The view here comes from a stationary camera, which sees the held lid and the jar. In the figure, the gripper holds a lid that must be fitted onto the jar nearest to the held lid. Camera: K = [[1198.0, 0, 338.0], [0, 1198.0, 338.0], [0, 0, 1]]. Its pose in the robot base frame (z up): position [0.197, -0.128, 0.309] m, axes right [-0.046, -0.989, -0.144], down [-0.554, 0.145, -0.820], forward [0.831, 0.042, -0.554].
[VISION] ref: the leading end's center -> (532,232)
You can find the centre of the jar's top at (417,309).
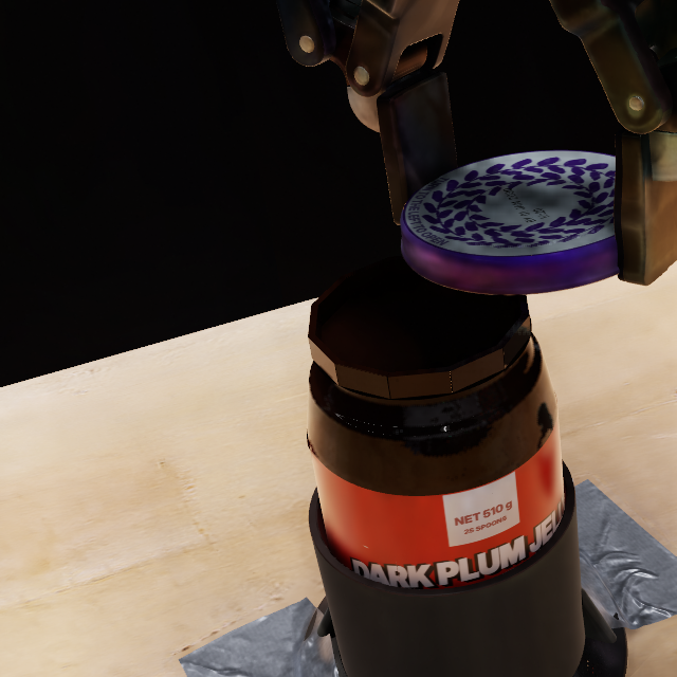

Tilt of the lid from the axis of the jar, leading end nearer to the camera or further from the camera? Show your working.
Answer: If it were straight, the lid would be seen about 60° from end-on
It's seen about 65° from end-on
Its back end leans 65 - 60 = 5° further from the camera, so its leading end points nearer to the camera
Final answer: Nearer

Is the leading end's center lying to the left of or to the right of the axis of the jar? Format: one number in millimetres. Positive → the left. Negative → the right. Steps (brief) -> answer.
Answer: Leading end at (532,232), jar at (417,309)
Gap along the axis ≈ 21.1 mm
Pushed straight on, it lands at (536,302)
Its miss has a component of 119.5 px to the right
Scale that way ≈ 3.8 px/mm
Offset = 119.5 / 3.8 = 31.4 mm
Final answer: -31.4

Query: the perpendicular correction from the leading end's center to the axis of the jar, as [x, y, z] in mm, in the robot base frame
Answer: [5.2, 31.1, 0.0]

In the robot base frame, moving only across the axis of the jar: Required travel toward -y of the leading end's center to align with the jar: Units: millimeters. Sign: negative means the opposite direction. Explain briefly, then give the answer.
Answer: Move to the right ≈ -31.5 mm, along [-0.09, -1.00, 0.00]
Move further from the camera ≈ 2.4 mm, along [1.00, -0.09, 0.00]
y: -31.5 × -1.0 + 2.4 × -0.09 = 31.3 mm
Final answer: -31.3

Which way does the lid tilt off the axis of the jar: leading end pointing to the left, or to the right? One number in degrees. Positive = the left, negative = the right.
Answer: -1

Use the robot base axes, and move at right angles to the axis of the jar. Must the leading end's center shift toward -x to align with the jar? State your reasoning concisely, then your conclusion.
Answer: Move to the right ≈ -31.5 mm, along [-0.09, -1.00, 0.00]
Move further from the camera ≈ 2.4 mm, along [1.00, -0.09, 0.00]
x: -31.5 × -0.09 + 2.4 × 1.0 = 5.2 mm
Final answer: No

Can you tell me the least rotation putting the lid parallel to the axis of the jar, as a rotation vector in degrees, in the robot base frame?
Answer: [1, -5, 0]

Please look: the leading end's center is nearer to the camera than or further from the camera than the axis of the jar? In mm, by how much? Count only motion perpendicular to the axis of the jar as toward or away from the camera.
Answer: Nearer, 2.4 mm
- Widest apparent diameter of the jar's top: 223 px
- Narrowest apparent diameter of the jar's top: 120 px
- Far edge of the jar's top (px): (415,252)
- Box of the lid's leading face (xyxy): [401, 179, 668, 296]
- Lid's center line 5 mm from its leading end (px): (530,214)
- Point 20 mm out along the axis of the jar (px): (408,244)
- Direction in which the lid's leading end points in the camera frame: [0.16, 0.86, 0.48]
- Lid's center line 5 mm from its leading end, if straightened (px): (531,215)
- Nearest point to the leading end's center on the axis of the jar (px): (408,241)
